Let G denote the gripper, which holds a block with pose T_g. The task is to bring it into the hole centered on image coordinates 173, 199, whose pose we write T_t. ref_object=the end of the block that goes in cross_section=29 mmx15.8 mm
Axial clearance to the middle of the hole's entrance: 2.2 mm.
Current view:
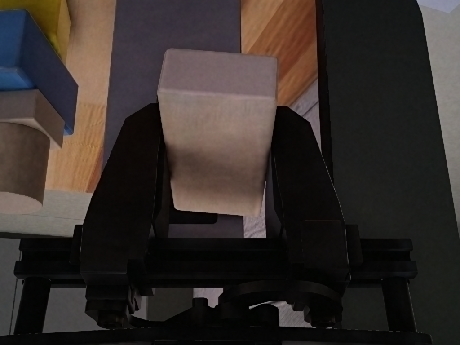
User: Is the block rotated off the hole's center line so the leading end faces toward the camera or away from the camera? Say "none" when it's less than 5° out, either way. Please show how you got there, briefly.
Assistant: Leading end at (219, 194)
50 mm back along its center line: (219, 101)
If it were straight, that would be at (219, 131)
The difference has a component of 30.5 px away from the camera
At about 3.48 px/mm, that's 30.5 / 3.48 = 8.8 mm
Its rear end leans asin(8.8 / 50) = 10° that way, so its leading end points toward the camera
Final answer: toward

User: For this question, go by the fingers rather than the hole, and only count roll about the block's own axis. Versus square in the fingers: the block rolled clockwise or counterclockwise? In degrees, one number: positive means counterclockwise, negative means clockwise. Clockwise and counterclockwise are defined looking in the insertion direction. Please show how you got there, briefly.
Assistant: Across its leading end, its midline runs from (176, 191) to (261, 198)
Square in the fingers, that would run from (176, 194) to (261, 194)
So it's rolled about 5° clockwise
Final answer: -5

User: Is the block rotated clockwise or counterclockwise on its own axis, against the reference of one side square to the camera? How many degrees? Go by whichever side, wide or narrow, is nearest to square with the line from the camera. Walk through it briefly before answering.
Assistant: Across its leading end, its midline runs from (176, 191) to (261, 198)
Square to the camera, that would run from (176, 194) to (261, 195)
So it's rolled about 5° clockwise
Final answer: clockwise, 5°

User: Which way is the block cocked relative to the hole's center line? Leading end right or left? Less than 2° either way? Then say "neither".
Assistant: neither
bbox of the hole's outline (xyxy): [126, 175, 217, 224]
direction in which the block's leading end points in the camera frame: [-0.02, 0.52, 0.85]
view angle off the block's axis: 29°
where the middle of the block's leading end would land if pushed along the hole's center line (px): (219, 196)
